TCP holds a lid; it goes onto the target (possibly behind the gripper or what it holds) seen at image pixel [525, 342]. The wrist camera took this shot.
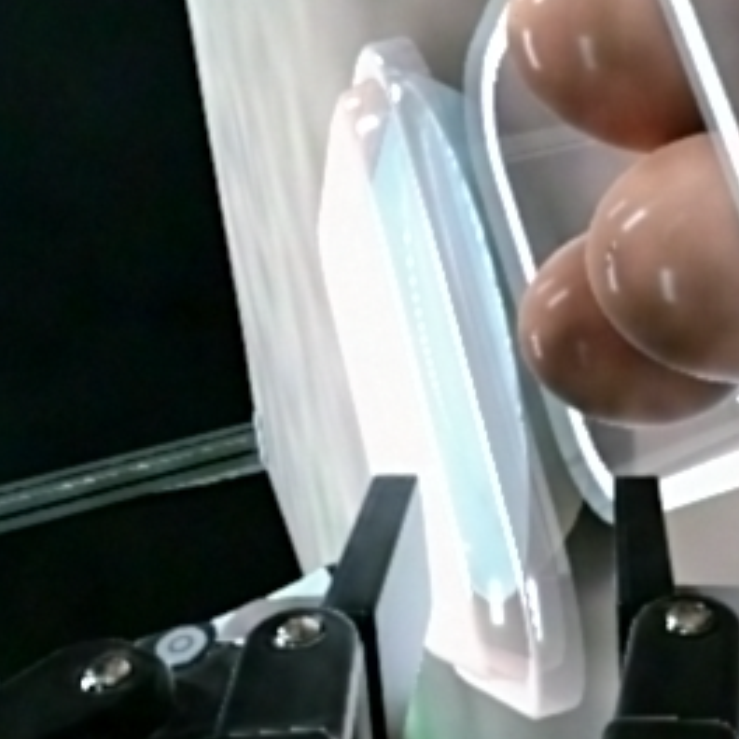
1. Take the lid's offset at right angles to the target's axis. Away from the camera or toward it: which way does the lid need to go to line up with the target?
away
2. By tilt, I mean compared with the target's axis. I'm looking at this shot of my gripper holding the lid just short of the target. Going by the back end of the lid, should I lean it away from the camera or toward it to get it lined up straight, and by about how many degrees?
Toward the camera, 4°
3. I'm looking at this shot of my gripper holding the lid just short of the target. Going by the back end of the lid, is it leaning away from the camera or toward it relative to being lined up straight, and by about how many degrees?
Away from the camera, 4°
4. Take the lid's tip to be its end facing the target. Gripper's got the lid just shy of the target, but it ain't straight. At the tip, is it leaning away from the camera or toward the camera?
Toward
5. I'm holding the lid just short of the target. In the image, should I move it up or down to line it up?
up
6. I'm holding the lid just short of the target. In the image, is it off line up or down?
down
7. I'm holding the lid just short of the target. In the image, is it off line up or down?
down
